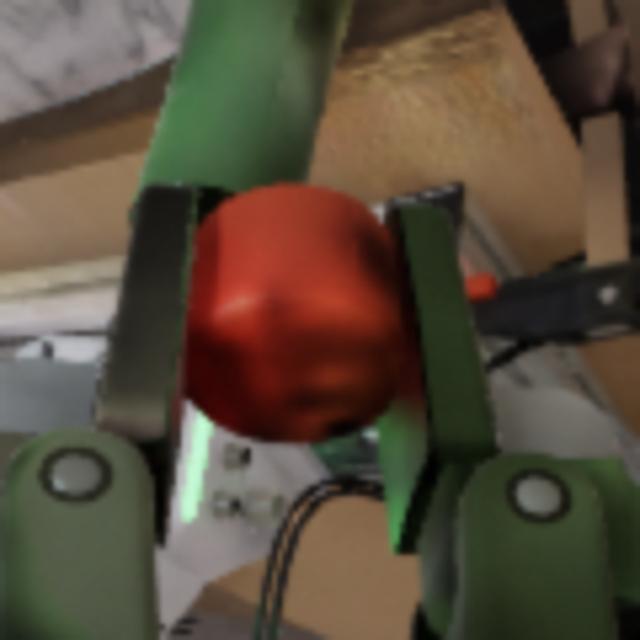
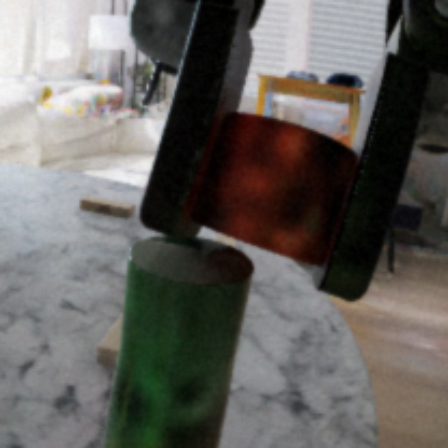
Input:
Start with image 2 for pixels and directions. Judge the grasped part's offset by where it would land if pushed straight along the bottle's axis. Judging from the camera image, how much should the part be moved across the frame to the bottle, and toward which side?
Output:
11 mm toward the left
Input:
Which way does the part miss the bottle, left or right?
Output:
right
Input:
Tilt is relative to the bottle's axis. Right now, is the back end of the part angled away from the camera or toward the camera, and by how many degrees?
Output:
Away from the camera, 15 degrees
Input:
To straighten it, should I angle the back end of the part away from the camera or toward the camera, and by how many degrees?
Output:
Toward the camera, 15 degrees
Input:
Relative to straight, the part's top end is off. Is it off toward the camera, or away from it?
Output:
away
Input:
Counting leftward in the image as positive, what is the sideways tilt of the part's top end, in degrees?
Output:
-10°
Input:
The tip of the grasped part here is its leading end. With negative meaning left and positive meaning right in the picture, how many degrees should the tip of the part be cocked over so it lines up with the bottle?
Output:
10°
